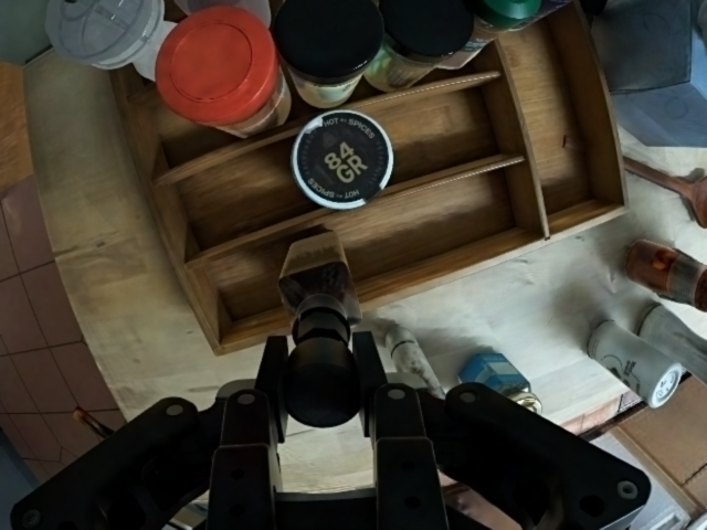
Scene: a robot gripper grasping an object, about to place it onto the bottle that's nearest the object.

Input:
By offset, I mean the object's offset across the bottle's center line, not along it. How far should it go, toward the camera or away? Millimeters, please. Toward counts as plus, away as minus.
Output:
+1.6 mm
